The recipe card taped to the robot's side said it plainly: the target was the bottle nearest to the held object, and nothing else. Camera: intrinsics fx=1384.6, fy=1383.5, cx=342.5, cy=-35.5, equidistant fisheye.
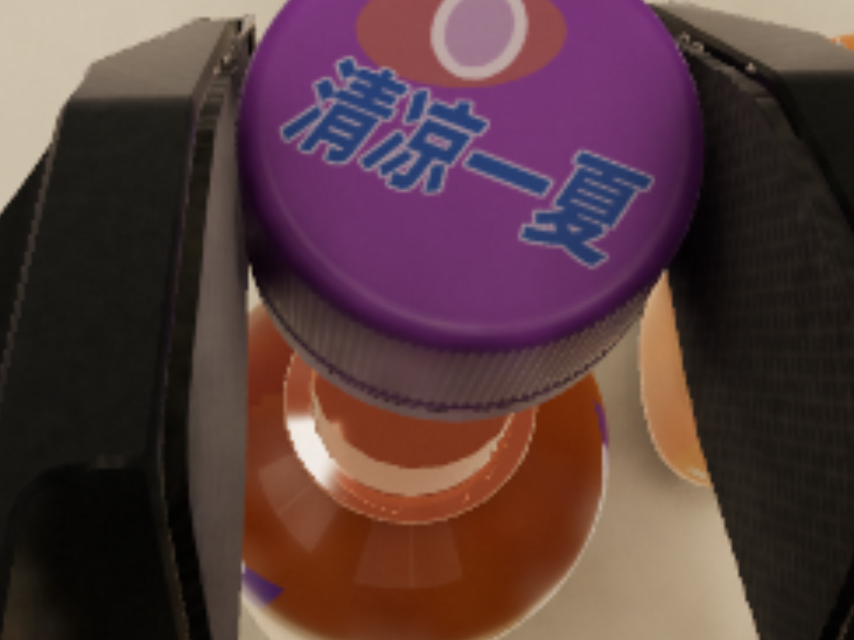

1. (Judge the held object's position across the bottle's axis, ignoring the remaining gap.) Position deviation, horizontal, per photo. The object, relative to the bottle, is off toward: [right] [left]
Left
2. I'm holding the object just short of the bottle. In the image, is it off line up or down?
down
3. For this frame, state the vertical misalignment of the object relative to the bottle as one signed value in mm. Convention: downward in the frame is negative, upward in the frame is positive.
-6 mm
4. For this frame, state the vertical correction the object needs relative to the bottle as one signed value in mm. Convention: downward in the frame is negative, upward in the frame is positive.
+6 mm
